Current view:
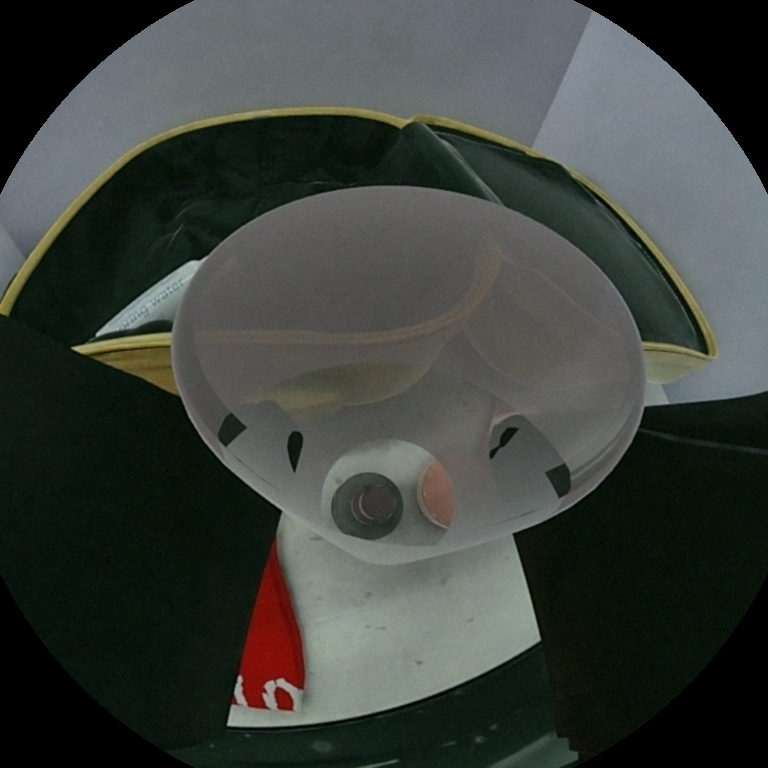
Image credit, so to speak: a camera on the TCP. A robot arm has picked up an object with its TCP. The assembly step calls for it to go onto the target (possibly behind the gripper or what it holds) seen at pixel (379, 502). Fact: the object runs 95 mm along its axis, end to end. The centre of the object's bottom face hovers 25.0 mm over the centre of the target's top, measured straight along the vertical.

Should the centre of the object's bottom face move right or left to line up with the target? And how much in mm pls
0.2 mm left

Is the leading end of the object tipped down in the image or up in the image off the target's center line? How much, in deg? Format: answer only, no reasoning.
10° down

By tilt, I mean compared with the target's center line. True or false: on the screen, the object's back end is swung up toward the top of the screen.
True

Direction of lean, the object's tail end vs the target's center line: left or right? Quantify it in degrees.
7° left

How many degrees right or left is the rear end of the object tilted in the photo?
7° left.
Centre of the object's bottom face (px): [388, 498]
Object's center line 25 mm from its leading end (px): [391, 479]
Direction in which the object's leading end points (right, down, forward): [-0.02, 0.58, 0.81]
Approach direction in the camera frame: [-0.15, 0.44, 0.89]
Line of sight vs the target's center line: 8°
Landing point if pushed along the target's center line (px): [379, 502]
